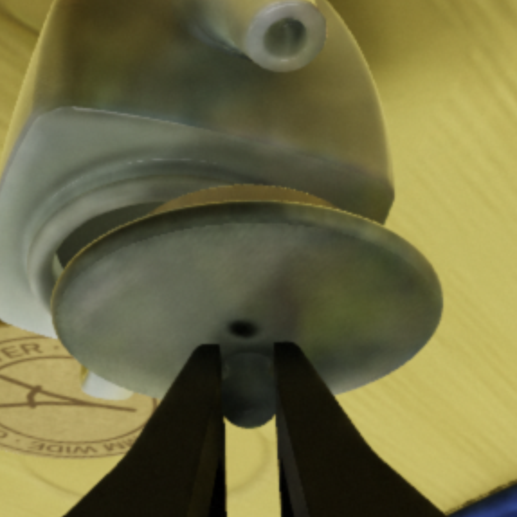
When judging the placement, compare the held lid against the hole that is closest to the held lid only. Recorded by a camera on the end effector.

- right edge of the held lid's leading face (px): [364, 256]
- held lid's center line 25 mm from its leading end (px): [249, 413]
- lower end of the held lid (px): [244, 256]
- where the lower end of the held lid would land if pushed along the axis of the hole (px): [243, 242]
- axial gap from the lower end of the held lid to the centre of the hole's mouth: 2.8 mm
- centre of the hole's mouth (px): [175, 286]
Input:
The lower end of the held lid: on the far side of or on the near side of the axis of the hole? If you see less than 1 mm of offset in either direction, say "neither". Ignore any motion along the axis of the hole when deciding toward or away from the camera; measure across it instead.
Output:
near side
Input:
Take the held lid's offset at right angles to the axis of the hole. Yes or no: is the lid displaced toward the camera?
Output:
Yes
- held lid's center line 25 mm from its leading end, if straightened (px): [250, 405]
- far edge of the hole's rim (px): [179, 353]
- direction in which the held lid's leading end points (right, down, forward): [-0.01, -0.80, 0.60]
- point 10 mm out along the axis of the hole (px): [174, 338]
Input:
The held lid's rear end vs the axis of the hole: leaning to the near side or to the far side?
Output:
far side
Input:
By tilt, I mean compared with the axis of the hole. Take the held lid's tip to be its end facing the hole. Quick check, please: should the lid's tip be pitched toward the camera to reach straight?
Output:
No
